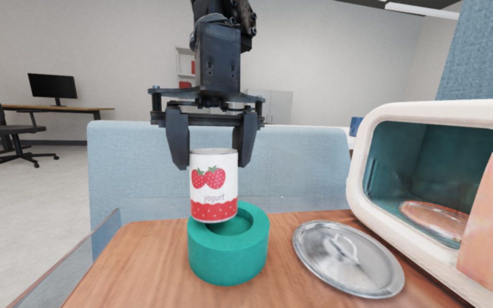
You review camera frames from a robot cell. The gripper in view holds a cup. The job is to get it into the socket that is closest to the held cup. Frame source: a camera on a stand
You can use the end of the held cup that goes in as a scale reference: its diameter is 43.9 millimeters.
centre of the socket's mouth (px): (229, 219)
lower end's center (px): (214, 212)
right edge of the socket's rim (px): (253, 218)
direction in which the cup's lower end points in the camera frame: [-0.01, 0.99, 0.12]
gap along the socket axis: 5.7 mm
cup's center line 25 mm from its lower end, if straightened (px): (214, 188)
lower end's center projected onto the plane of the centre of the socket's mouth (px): (214, 217)
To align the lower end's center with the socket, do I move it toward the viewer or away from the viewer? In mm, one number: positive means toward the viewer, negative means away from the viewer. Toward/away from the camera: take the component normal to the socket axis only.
3.8
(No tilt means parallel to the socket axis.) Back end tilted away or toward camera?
away
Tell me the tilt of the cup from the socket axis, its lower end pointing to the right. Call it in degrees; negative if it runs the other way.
1
